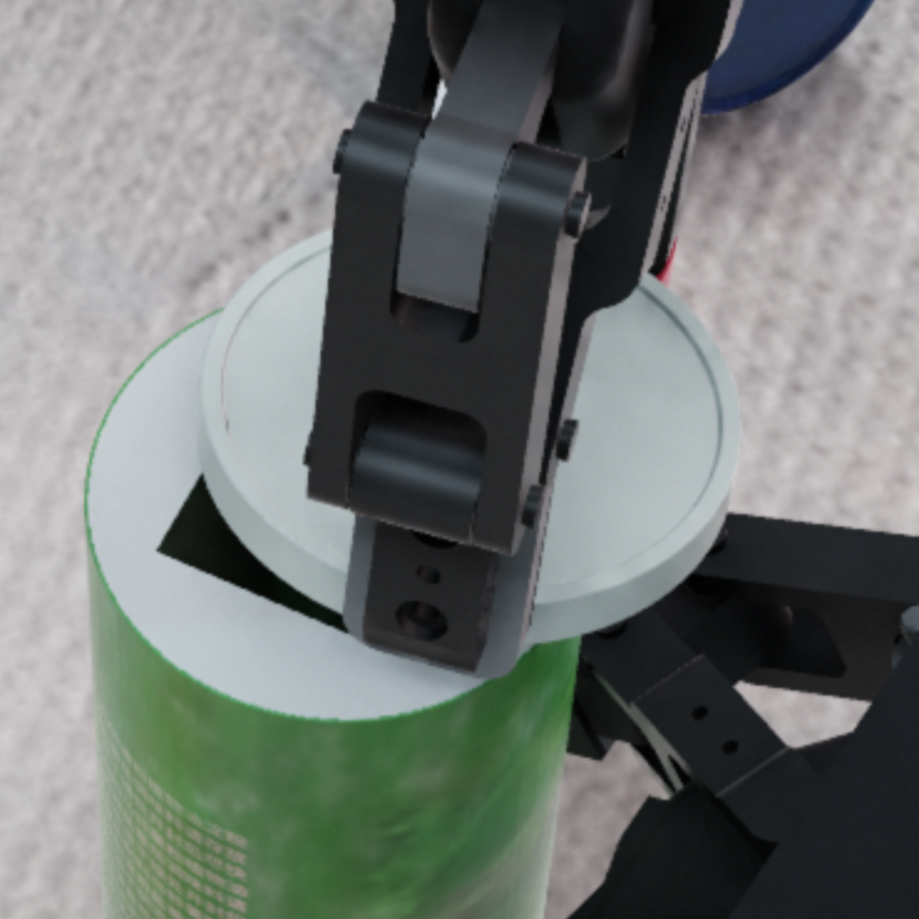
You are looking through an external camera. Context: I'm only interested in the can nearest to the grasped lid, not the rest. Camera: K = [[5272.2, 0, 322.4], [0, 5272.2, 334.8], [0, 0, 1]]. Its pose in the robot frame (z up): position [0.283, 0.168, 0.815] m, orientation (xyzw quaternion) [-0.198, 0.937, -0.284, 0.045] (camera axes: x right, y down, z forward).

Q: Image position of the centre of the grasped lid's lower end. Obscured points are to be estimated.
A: (465, 443)
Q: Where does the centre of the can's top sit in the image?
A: (340, 496)
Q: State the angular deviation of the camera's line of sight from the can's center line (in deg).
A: 32°
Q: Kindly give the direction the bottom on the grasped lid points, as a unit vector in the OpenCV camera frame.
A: [-0.09, 0.70, 0.71]
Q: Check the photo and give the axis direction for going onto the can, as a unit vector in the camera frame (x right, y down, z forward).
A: [-0.03, 0.55, 0.83]
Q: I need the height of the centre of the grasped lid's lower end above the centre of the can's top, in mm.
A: 8 mm
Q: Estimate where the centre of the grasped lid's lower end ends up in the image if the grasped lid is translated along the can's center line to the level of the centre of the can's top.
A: (462, 476)
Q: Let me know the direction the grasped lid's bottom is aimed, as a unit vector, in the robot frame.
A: [-0.02, 0.20, -0.98]
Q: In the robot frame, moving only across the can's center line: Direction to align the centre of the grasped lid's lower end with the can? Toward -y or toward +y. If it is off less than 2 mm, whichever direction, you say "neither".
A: +y
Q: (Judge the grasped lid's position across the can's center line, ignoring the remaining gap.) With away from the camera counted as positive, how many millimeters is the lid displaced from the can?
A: 4 mm
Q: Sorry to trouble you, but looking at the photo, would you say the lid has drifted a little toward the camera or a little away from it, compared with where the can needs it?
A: away
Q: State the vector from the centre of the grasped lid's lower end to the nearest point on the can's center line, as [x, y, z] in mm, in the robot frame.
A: [13.0, 9.2, 0.0]
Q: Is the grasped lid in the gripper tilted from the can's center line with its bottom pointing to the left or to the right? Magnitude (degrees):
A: Left, 3°
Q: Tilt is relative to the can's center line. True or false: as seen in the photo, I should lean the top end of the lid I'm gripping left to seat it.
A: True
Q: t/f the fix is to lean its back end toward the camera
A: true
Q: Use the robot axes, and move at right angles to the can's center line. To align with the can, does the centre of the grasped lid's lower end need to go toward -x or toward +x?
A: +x
